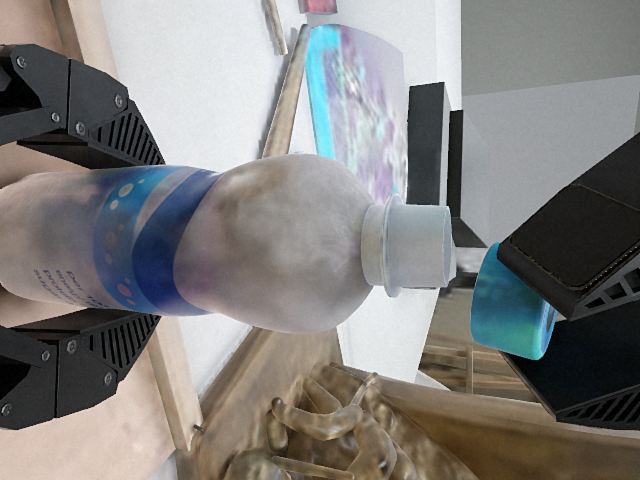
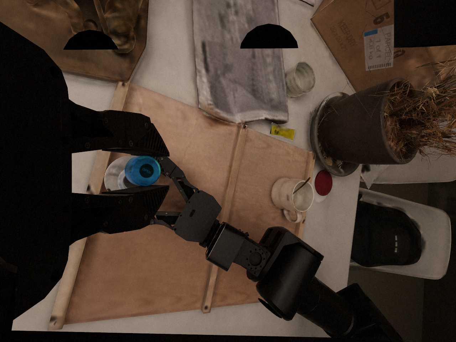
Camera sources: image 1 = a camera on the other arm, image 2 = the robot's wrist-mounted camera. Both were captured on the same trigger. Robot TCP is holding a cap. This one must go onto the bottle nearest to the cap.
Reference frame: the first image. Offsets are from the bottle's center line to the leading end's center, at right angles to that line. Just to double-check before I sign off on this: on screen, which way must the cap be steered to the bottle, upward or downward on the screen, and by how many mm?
Upward, 13 mm
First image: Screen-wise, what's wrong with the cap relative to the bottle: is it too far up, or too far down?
It's too far down on the screen.
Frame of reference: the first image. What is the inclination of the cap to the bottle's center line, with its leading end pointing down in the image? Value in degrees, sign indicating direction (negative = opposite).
-9
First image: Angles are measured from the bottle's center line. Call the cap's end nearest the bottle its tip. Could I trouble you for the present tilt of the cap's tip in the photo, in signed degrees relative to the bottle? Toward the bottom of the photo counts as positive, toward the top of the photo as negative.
-9°
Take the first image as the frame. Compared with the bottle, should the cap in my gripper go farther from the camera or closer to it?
It should go closer to the camera.
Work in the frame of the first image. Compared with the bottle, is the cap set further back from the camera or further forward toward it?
Further back
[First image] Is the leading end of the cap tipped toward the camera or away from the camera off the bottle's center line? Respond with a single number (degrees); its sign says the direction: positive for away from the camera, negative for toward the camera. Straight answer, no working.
13
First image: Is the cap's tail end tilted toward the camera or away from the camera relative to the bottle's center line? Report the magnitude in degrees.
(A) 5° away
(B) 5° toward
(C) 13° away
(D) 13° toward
D
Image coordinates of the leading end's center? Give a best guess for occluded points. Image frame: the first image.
[487, 292]
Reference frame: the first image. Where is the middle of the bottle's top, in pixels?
[447, 246]
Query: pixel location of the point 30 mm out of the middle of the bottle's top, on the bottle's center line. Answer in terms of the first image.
[561, 249]
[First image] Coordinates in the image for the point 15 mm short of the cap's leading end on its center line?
[544, 305]
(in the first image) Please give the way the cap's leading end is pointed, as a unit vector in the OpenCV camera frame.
[-0.78, -0.16, 0.61]
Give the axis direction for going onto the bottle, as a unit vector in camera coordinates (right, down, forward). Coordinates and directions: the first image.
[-0.91, -0.02, 0.41]
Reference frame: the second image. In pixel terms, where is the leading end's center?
[140, 170]
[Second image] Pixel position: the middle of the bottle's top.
[134, 182]
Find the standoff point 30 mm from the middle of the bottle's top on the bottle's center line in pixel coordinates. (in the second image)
[135, 184]
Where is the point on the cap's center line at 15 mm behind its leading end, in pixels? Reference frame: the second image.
[145, 170]
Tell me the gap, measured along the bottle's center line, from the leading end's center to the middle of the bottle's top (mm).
12 mm
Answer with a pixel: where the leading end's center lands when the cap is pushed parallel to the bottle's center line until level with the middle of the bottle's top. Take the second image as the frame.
[139, 170]
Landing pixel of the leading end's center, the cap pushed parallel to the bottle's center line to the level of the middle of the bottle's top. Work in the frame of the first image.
[447, 289]
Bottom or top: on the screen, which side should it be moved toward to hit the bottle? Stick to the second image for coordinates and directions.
bottom
